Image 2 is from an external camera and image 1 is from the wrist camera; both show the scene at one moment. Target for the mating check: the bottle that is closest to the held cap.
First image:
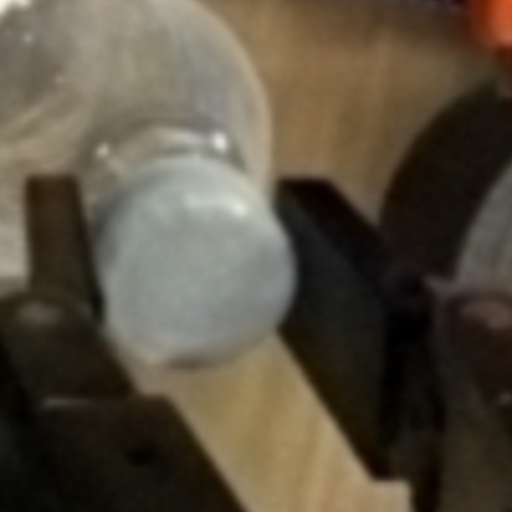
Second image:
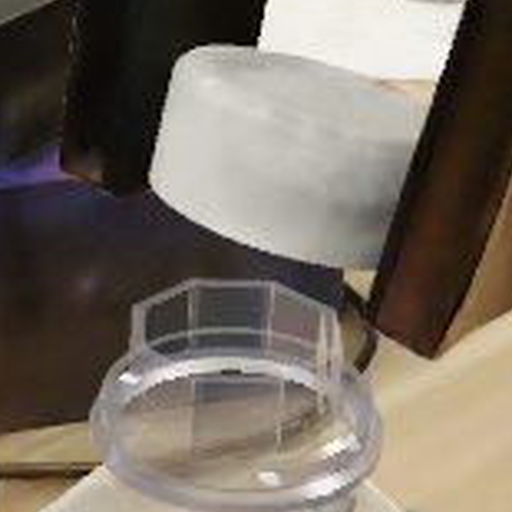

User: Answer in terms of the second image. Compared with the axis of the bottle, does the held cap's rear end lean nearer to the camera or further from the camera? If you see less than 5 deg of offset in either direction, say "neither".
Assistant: further
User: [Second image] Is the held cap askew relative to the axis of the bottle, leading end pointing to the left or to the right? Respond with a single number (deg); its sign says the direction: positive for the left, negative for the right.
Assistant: 13
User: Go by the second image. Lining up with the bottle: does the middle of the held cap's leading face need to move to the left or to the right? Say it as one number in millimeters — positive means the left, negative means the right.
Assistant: 4.2
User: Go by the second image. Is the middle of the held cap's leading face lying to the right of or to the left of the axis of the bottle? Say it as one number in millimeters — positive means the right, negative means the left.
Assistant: 4.2
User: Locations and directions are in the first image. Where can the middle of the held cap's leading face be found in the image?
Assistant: [178, 242]
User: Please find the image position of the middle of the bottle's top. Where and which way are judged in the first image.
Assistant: [180, 209]
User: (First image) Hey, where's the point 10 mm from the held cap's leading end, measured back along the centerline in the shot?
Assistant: [193, 287]
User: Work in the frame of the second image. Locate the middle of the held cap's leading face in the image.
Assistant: [289, 211]
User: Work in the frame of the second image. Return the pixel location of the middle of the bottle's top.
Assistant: [236, 328]
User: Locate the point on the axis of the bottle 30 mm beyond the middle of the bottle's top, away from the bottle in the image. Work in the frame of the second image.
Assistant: [255, 25]
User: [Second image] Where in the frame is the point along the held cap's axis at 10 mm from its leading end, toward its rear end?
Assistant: [322, 105]
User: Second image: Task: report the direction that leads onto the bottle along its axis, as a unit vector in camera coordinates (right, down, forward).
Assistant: [0.00, 0.80, 0.60]
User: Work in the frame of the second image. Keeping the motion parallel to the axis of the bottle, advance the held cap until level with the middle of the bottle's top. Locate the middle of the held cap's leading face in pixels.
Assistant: [278, 344]
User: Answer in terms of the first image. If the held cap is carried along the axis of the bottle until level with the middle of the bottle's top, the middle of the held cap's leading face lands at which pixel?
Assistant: [148, 211]
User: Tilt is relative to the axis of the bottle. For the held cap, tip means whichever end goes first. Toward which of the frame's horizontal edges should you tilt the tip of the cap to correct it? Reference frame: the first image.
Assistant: Toward the bottom edge
